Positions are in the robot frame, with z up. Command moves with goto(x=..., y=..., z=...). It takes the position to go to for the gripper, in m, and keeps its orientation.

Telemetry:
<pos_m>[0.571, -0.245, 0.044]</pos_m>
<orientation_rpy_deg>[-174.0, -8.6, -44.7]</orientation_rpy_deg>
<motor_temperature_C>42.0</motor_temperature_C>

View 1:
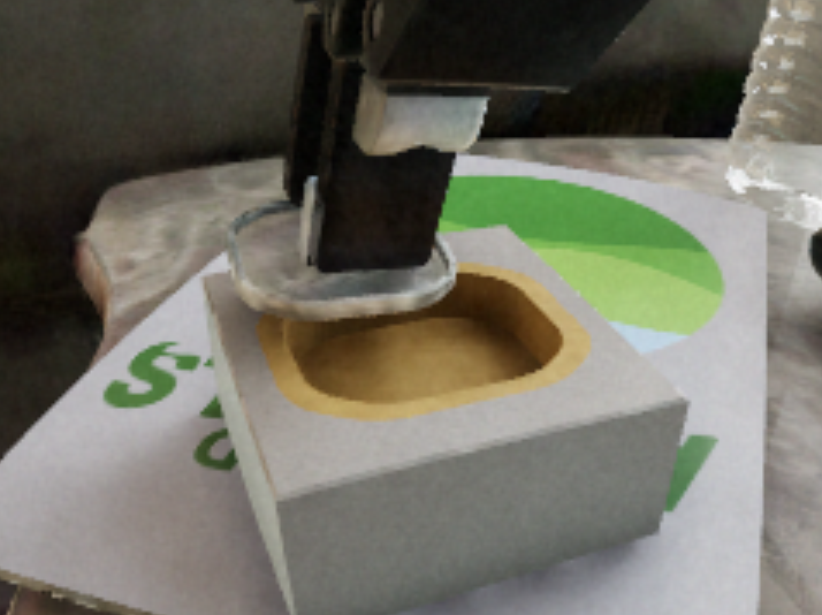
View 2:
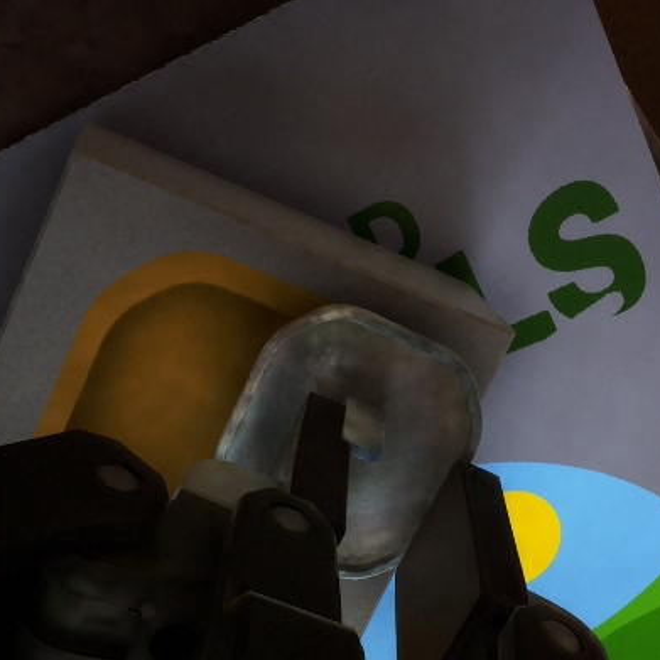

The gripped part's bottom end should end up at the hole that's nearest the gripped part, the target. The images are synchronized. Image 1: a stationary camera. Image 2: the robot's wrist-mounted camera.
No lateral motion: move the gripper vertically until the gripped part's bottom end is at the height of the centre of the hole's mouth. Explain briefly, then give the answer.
Now at [0.571, -0.245, 0.044]
Move by [0.000, 0.000, -0.006]
x: 0.571 + 0.000 = 0.571
y: -0.245 + 0.000 = -0.245
z: 0.044 - 0.006 = 0.038
=> goto(x=0.571, y=-0.245, z=0.038)
